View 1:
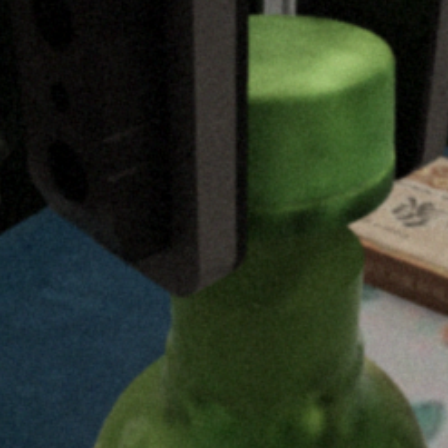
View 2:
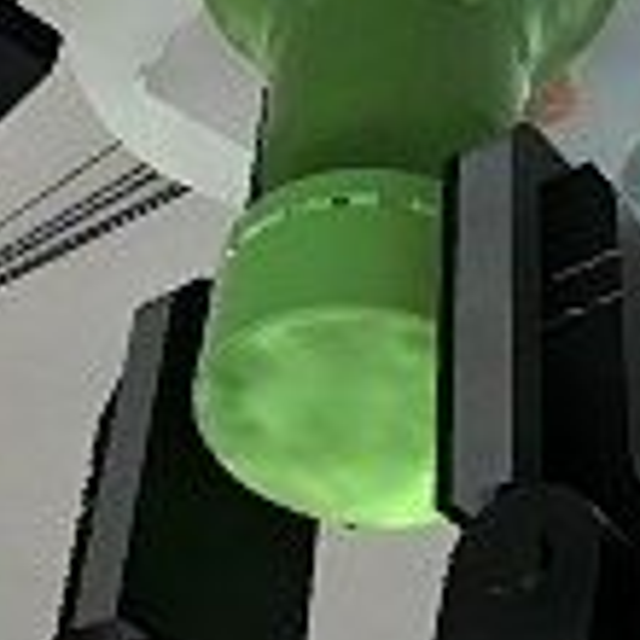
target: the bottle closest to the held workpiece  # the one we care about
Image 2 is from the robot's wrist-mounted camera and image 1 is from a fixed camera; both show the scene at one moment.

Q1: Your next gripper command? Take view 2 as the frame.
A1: Tilt the held workpiece's back end 2° right and 3° to the far side, pivoting on its leading end. Move the held workpiece 2.0 mm to the near side. Then guide it straight on.
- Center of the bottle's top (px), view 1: (268, 250)
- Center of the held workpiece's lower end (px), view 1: (270, 178)
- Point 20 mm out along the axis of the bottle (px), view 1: (270, 111)
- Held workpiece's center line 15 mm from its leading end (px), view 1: (267, 63)
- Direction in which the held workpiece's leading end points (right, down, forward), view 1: [-0.01, 0.92, 0.39]
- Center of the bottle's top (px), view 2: (389, 182)
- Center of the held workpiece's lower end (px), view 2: (380, 289)
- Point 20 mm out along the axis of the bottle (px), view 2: (376, 345)
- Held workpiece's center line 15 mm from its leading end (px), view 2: (363, 415)
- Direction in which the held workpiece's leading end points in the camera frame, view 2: [0.14, -0.75, 0.65]
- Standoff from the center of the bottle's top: 11.8 mm
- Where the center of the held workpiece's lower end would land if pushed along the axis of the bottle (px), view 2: (388, 197)
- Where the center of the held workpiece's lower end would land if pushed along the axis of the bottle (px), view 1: (269, 259)

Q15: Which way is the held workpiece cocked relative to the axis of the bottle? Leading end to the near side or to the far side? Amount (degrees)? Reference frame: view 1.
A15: Near side, 3°

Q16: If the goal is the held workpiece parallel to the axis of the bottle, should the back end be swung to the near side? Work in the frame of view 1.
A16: Yes
